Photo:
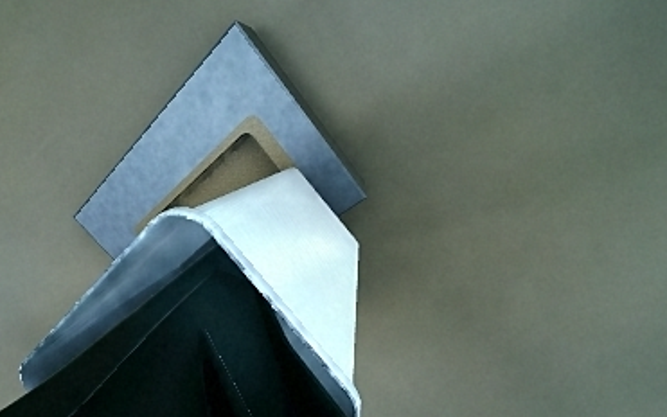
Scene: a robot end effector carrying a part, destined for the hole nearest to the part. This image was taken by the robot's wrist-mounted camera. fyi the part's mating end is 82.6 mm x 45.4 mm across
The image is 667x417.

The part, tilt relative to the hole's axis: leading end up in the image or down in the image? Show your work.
Leading end at [256, 259]
10 mm back along its center line: [250, 267]
If it were straight, that would be at [252, 269]
The difference has a component of 1.4 px up in the image
At about 1.96 px/mm, that's 1.4 / 1.96 = 0.7 mm
Its tail end leans asin(0.7 / 10) = 4° that way, so its leading end points down in the image
=> down

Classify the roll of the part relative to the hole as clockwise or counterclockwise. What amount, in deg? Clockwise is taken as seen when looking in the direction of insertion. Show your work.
Across its leading end, its midline runs from [226, 223] to [286, 294]
Matched to the hole, that would run from [228, 222] to [284, 296]
So it's rolled about 3° counterclockwise
=> counterclockwise, 3 degrees

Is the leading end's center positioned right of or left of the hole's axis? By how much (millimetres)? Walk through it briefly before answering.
Leading end at [256, 259], hole at [218, 219]
Gap along the axis ≈ 27.8 mm
Pushed straight in, it lands at [268, 237]
Its miss has a component of 50.7 px right
Scale that way ≈ 1.79 px/mm
Offset = 50.7 / 1.79 = 28.3 mm
=> right, 28.3 mm

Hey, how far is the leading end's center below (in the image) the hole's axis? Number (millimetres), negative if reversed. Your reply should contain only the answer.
6.7

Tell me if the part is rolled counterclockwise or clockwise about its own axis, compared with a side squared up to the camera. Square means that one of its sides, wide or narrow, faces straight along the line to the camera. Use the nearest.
clockwise

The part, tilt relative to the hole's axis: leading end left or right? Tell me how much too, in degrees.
right, 5 degrees

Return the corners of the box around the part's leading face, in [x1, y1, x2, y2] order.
[175, 163, 362, 331]

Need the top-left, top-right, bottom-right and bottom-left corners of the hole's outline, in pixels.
[142, 228], [247, 128], [309, 208], [196, 287]

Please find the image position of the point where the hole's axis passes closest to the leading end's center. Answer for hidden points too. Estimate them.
[200, 239]
